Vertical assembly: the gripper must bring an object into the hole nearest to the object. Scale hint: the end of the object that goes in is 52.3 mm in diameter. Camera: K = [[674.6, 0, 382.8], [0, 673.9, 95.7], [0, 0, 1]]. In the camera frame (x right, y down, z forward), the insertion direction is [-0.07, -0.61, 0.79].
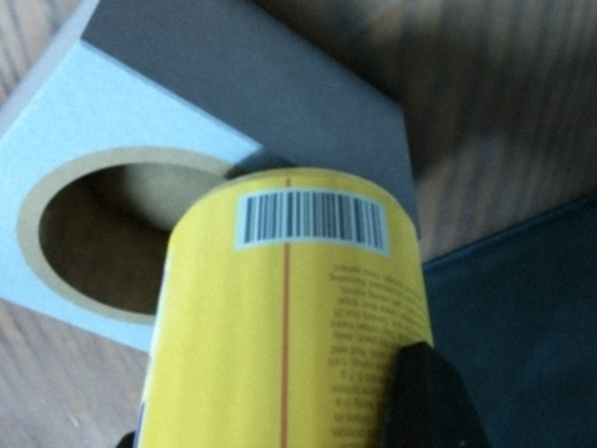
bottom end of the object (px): (295,231)
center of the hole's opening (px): (162,247)
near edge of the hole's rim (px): (167,162)
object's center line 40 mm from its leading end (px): (293,429)
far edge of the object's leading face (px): (279,286)
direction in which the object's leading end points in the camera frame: [-0.08, -0.72, 0.69]
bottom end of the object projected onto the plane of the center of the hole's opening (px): (295,211)
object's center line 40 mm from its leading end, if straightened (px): (287,415)
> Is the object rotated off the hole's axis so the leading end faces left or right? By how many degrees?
left, 3°
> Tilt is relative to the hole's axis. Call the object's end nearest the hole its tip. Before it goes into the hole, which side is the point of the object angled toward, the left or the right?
It's angled toward the left.
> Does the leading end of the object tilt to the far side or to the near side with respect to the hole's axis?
near side
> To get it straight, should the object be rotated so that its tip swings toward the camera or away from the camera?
Away from the camera
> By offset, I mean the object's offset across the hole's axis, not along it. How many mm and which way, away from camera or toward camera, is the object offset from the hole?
16.4 mm toward the camera.
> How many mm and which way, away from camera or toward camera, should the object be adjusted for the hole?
16.4 mm away from the camera.
